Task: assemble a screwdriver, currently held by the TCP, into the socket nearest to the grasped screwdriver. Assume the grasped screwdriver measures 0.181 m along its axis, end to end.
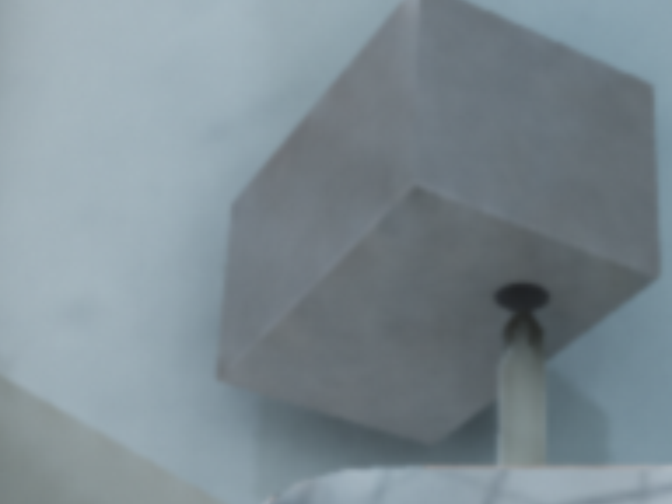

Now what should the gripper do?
It's lined up and straight, so guide it straight in.
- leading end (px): (523, 312)
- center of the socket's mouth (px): (522, 297)
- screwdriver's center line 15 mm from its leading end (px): (522, 426)
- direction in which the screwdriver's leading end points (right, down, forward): [0.03, -0.90, 0.44]
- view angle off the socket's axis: 58 degrees
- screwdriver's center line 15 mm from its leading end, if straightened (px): (522, 427)
